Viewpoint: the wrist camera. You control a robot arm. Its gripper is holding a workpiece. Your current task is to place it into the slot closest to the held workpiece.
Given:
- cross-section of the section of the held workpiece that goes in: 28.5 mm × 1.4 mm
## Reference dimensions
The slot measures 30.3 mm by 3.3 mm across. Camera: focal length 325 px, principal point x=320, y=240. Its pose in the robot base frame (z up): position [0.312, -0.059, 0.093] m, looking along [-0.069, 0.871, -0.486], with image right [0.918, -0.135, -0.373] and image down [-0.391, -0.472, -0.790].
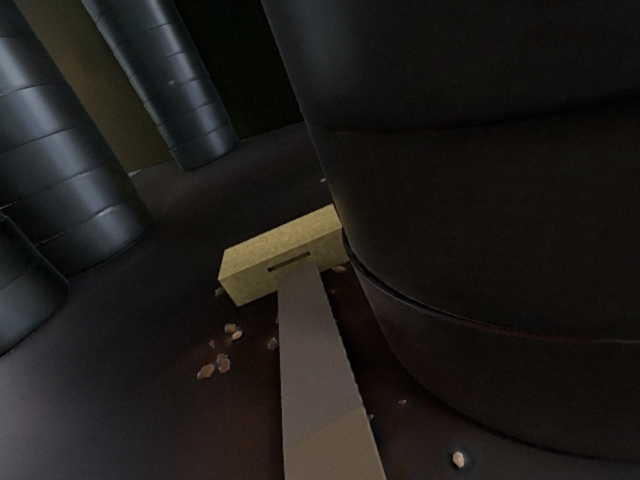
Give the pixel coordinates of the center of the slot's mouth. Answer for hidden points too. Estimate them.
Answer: x=288, y=261
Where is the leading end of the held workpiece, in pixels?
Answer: x=295, y=270
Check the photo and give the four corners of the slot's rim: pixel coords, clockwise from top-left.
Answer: x=266, y=268, x=309, y=250, x=311, y=254, x=268, y=272
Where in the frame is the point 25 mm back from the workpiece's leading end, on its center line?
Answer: x=299, y=289
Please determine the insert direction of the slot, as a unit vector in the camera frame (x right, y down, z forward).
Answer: [-0.14, -0.47, 0.87]
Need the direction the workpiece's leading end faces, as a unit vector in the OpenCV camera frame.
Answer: [-0.15, -0.36, 0.92]
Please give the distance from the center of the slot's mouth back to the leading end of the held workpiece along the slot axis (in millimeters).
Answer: 5.6 mm
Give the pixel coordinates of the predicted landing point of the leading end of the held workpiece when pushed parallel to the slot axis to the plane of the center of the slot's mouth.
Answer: x=295, y=265
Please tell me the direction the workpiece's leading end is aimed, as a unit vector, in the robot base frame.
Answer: [-0.06, 0.99, -0.11]
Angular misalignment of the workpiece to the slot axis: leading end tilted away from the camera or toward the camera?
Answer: away
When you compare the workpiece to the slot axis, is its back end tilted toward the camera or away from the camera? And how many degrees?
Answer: toward, 7.2°
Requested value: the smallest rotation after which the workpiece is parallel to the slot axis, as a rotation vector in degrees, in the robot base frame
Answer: [6, 0, -3]
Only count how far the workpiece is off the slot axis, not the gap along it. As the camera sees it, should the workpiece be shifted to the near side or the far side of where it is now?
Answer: the near side
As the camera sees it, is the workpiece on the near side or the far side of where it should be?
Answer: the far side
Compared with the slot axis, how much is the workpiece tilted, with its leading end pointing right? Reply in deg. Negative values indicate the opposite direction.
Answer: -1.0
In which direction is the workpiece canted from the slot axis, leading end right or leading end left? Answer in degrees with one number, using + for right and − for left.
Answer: -1.0
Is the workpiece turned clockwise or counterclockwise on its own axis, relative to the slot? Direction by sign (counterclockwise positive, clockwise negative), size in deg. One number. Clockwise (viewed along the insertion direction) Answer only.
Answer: 8.1
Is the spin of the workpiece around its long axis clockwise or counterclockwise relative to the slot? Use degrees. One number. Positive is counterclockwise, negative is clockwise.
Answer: 8.1
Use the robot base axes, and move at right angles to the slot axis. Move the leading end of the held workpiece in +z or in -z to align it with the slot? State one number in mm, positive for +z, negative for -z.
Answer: 4.5
